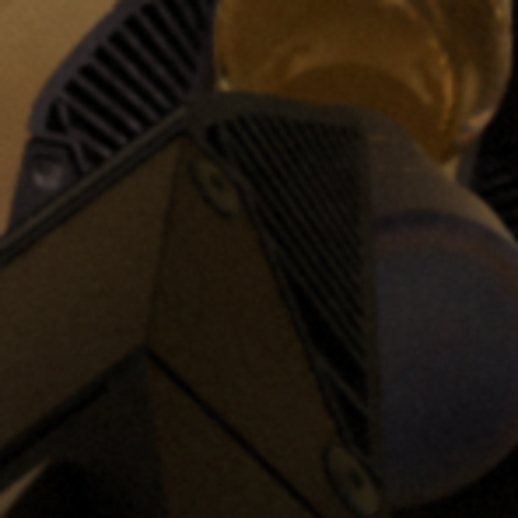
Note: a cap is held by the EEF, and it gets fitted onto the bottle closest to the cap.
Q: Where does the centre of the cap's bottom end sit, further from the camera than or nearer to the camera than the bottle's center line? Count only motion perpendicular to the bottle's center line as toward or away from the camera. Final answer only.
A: further

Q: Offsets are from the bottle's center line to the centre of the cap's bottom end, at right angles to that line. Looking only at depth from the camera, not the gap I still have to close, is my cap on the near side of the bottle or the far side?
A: It's on the far side.

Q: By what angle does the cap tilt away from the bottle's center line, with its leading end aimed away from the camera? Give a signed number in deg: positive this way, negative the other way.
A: 11.5

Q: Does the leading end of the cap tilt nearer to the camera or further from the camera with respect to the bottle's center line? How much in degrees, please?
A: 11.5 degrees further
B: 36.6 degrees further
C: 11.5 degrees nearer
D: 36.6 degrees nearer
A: A

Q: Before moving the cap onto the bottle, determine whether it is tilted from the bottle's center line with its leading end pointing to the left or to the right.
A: left

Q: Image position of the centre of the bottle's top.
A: [348, 146]

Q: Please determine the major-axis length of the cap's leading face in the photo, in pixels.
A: 209

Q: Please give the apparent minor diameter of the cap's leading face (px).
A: 189

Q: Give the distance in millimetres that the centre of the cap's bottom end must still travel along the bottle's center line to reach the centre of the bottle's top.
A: 10 mm

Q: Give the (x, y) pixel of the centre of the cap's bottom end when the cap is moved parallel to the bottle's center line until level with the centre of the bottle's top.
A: [339, 161]

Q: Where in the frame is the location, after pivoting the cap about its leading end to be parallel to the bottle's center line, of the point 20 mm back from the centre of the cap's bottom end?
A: [316, 293]

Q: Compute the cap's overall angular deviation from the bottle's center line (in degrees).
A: 16.9
